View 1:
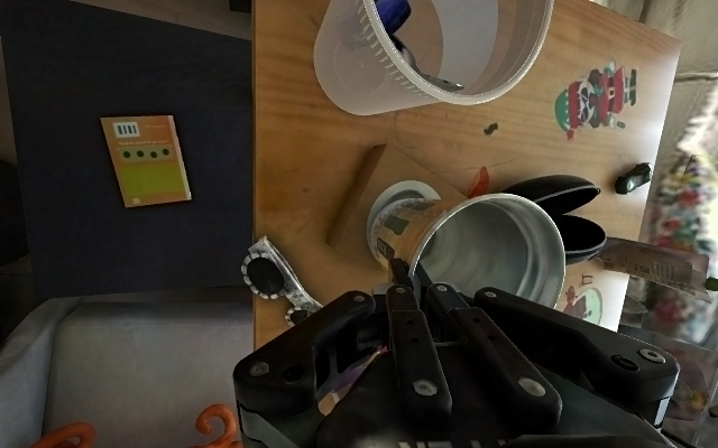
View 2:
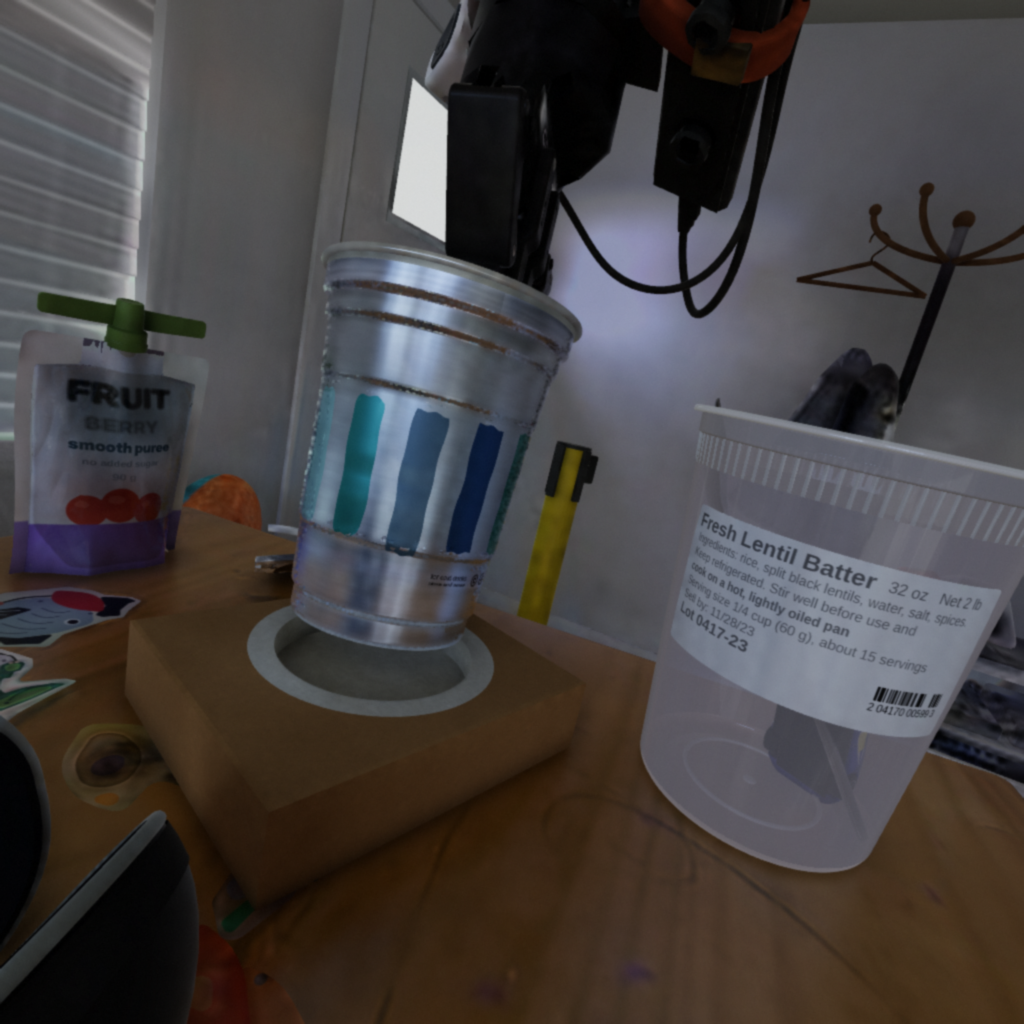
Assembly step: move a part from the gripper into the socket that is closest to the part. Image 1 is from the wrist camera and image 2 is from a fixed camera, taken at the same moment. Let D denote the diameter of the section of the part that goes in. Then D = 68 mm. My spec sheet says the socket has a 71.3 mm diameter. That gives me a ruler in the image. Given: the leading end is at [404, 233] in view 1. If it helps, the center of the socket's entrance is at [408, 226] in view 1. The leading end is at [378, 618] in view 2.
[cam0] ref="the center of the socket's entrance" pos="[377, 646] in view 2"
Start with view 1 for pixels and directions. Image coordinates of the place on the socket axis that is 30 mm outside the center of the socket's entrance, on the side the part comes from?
[426, 233]
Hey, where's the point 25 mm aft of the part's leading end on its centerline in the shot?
[415, 240]
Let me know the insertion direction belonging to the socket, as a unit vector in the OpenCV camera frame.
[-0.37, -0.18, 0.91]
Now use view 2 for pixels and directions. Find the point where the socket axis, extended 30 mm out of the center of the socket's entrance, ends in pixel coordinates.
[390, 571]
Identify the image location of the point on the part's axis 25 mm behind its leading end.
[393, 555]
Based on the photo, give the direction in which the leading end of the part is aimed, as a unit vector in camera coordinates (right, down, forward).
[-0.25, 0.97, 0.07]
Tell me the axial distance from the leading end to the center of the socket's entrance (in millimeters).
6.6
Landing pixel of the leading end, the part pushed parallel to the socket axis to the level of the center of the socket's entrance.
[376, 634]
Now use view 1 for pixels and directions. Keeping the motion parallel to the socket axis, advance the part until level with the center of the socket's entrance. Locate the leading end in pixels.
[400, 232]
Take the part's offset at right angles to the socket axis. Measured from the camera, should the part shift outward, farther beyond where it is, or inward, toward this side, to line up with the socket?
Outward
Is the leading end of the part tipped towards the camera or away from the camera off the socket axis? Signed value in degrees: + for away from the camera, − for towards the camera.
8
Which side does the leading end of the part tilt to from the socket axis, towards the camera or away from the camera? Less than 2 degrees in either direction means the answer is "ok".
Away
